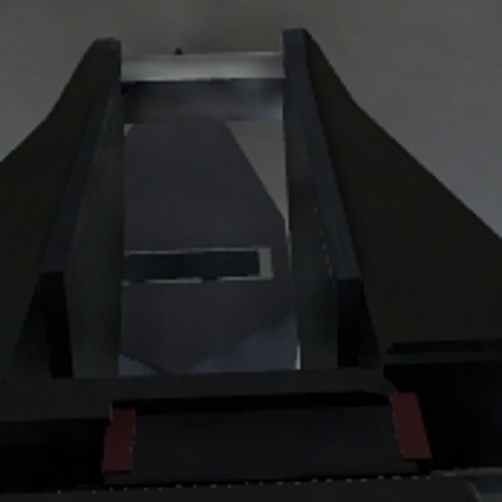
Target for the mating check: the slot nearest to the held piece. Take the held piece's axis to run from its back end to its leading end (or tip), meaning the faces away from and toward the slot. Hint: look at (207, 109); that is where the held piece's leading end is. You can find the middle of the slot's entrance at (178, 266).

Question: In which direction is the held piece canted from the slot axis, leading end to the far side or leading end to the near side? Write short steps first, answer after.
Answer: If it were straight, the held piece would be seen about 55° from end-on
It's seen about 41° from end-on
Its back end leans 55 - 41 = 14° to the near side, so its leading end points to the far side
Answer: far side

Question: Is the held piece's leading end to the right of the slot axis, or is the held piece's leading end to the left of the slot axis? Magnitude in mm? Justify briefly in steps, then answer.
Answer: Leading end at (207, 109), slot at (178, 266)
Gap along the axis ≈ 32.0 mm
Pushed straight in, it lands at (208, 247)
Its miss has a component of 30.2 px right
Scale that way ≈ 5.2 px/mm
Offset = 30.2 / 5.2 = 5.8 mm
Answer: right, 5.8 mm

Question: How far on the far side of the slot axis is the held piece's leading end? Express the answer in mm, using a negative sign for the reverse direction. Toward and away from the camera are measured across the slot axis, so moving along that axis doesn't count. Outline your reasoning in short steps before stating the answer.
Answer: Leading end at (207, 109), slot at (178, 266)
Gap along the axis ≈ 32.0 mm
Pushed straight in, it lands at (208, 247)
Its miss has a component of 17.7 px to the far side
Scale that way ≈ 3.82 px/mm
Offset = 17.7 / 3.82 = 4.6 mm
Answer: +4.6

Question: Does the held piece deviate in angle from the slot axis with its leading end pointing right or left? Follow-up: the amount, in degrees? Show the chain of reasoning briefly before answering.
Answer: Leading end at (207, 109)
10 mm back along its center line: (206, 70)
If it were straight, that would be at (207, 62)
The difference has a component of 0.8 px left
At about 5.6 px/mm, that's 0.8 / 5.6 = 0.1 mm
Its back end leans asin(0.1 / 10) = 1° that way, so its leading end points right
Answer: right, 1°
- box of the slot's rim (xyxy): [94, 249, 261, 283]
